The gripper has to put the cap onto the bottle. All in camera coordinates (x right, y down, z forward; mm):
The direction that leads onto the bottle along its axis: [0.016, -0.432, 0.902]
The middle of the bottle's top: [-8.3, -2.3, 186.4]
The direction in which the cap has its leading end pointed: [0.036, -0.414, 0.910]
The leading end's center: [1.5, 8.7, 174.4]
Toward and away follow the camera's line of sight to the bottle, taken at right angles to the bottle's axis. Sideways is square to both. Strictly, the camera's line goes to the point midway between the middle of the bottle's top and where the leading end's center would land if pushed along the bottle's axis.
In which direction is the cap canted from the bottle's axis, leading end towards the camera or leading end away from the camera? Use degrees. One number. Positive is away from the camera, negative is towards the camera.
+1
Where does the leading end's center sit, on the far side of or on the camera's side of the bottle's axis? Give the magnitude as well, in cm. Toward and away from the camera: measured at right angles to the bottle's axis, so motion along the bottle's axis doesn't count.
Far side, 0.4 cm
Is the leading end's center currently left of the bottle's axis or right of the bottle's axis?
Right
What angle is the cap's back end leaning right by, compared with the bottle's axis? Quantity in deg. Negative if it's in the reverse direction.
-1
